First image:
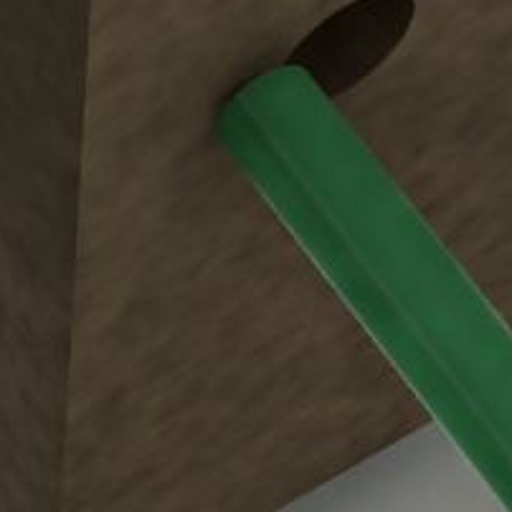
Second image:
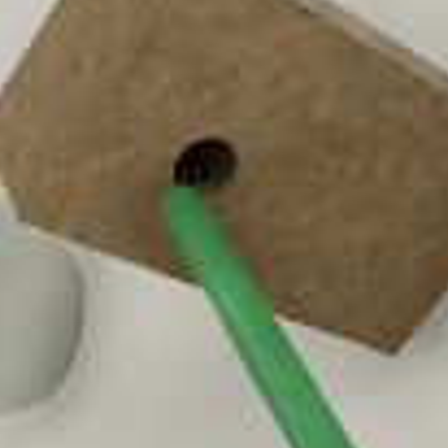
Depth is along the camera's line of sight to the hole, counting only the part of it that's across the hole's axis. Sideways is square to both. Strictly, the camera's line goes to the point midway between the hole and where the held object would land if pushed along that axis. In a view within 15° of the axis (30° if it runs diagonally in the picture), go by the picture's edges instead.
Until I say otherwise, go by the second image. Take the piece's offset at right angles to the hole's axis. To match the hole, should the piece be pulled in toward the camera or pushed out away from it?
Pulled in

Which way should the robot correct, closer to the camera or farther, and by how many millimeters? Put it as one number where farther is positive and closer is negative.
-3 mm

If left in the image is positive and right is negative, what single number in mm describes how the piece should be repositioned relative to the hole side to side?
-7 mm

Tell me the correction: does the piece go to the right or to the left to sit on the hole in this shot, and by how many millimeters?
To the right, 7 millimeters

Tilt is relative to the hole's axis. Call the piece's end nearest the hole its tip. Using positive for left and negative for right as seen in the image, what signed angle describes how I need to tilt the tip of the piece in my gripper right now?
2°

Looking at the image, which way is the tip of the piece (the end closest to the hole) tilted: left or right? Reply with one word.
right

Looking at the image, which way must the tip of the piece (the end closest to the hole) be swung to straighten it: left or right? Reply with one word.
left

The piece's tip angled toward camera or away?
away

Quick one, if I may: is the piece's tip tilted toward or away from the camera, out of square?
Away

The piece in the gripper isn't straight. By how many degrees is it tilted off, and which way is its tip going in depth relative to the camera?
2°, tip away from the camera
